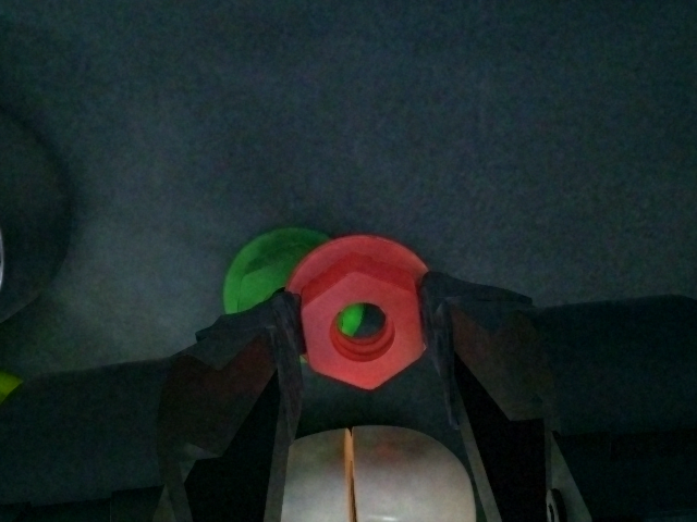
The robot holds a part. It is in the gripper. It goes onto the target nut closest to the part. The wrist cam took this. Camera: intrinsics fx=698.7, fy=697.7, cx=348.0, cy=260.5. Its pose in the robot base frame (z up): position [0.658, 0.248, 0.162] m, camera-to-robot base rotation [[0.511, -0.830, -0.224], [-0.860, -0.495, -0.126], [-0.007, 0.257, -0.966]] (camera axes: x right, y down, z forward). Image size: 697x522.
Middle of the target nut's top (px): (290, 312)
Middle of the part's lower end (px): (360, 307)
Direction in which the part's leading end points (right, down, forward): [-0.01, -0.32, 0.95]
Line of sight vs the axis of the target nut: 20°
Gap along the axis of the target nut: 1.5 mm

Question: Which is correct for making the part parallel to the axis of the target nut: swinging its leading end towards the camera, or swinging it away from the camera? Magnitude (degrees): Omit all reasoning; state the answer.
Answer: 4° away

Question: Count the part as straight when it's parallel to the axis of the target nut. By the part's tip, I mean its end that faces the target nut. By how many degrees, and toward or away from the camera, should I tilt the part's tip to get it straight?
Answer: 4 degrees, away from the camera.

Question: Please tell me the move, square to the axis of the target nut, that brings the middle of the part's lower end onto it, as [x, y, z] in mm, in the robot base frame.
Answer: [-9.5, 12.7, 0.0]

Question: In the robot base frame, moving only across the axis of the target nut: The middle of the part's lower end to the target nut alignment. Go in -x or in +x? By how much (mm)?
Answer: 9.5 mm -x

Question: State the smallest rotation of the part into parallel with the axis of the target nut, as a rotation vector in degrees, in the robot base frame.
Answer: [-3, 3, 0]

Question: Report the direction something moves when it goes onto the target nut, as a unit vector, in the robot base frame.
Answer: [0.00, 0.00, -1.00]

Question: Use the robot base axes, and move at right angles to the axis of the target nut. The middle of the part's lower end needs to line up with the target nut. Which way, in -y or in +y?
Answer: +y

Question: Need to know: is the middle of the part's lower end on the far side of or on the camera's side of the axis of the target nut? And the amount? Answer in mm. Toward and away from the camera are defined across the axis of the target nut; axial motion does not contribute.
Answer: 3.6 mm to the camera's side

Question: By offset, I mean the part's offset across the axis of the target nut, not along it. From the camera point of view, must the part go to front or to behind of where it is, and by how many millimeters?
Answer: To behind, 3.6 mm
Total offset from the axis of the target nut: 15.8 mm
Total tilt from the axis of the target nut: 4°
